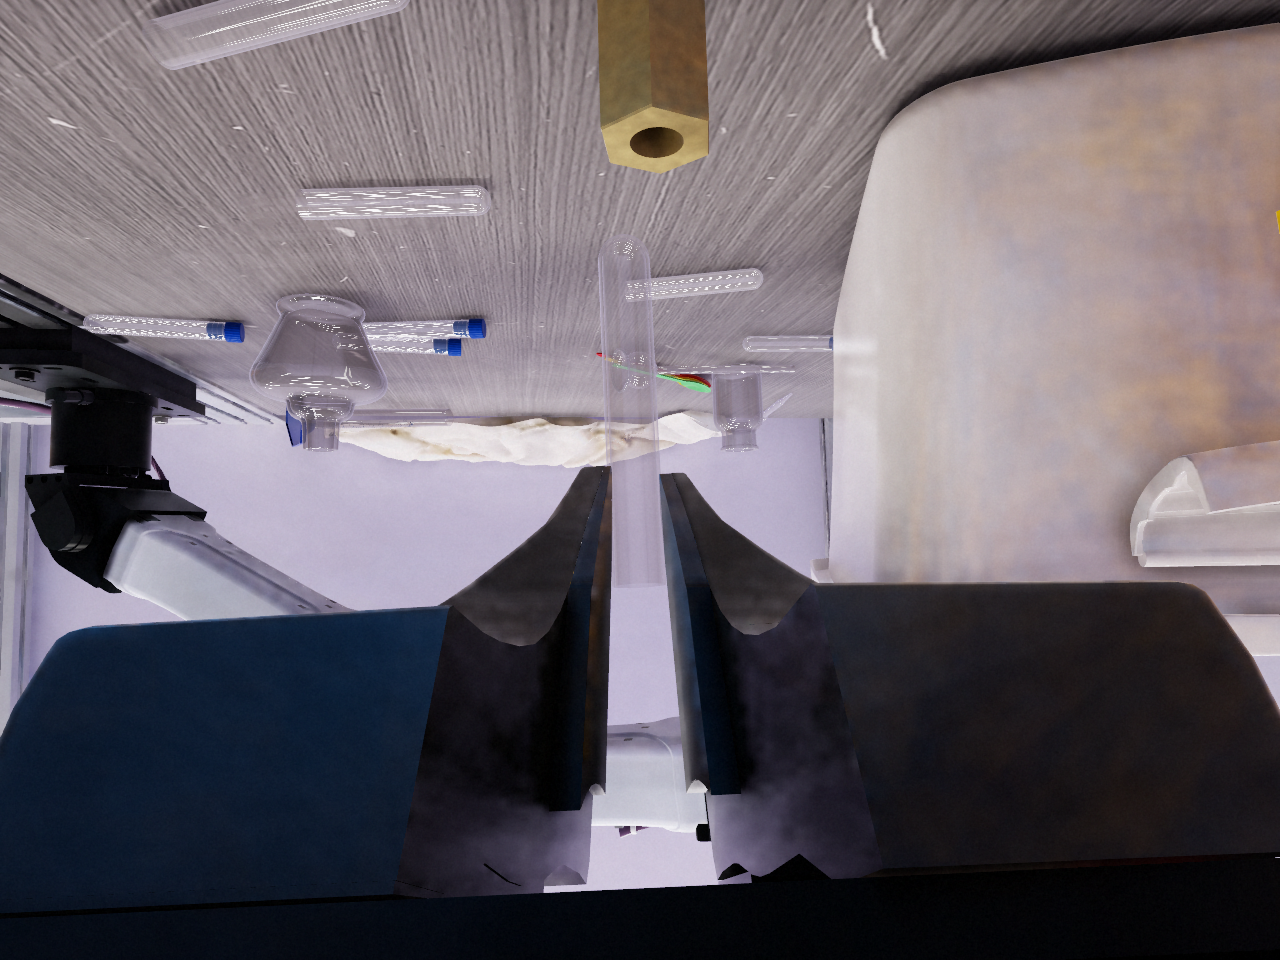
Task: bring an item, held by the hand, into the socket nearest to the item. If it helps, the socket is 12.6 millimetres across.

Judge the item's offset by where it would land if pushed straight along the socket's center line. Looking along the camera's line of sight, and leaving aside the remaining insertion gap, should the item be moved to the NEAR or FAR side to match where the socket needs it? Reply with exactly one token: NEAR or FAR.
FAR
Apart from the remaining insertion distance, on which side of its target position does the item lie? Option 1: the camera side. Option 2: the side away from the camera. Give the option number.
1
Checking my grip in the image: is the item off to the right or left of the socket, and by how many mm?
Left, 8 mm
